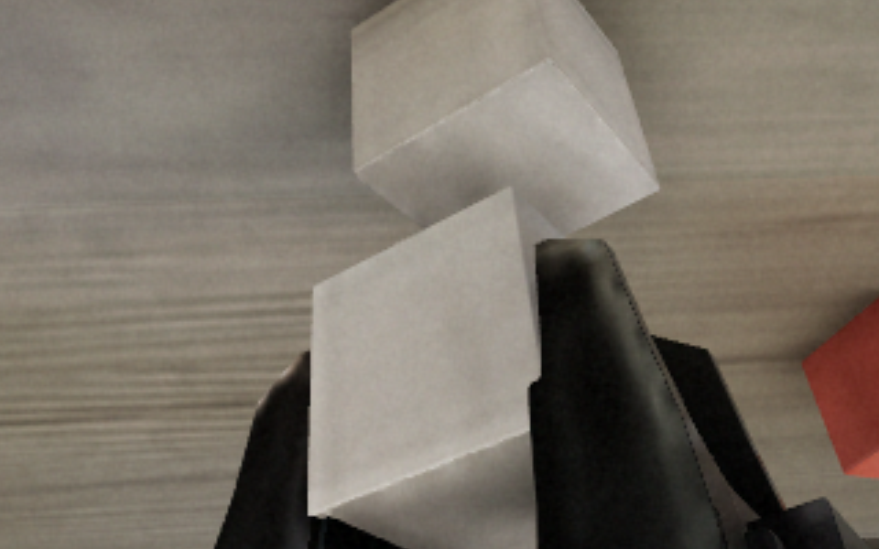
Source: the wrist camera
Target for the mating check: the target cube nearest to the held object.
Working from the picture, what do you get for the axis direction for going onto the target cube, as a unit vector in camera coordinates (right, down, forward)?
[-0.09, -0.74, 0.67]
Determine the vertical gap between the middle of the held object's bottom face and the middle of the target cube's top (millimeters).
11.1 mm
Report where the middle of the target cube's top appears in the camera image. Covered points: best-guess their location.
(511, 182)
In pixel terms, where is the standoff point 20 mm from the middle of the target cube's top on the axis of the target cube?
(534, 313)
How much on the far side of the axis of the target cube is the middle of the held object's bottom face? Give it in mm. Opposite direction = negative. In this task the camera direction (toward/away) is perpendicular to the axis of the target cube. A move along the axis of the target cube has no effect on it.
6.8
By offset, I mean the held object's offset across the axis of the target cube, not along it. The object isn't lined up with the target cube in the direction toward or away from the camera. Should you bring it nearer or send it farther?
Nearer
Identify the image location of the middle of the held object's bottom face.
(475, 291)
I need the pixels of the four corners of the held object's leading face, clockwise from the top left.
(311, 285), (511, 182), (629, 297), (447, 376)
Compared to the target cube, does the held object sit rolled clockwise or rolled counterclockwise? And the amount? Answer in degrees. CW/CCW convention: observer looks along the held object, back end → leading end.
clockwise, 0.6°
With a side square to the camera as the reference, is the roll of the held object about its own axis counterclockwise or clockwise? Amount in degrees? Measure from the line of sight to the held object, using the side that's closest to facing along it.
counterclockwise, 30.0°
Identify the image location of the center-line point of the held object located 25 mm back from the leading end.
(498, 484)
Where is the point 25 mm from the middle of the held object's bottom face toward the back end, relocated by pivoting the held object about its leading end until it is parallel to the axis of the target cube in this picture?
(498, 483)
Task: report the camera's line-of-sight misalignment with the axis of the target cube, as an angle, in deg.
48.0°
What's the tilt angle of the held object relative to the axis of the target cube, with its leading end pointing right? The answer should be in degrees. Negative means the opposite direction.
0.3
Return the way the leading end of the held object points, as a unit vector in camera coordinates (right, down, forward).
[-0.08, -0.75, 0.66]
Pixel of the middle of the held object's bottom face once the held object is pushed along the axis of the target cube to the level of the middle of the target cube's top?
(467, 224)
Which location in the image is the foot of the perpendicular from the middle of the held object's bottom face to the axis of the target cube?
(523, 251)
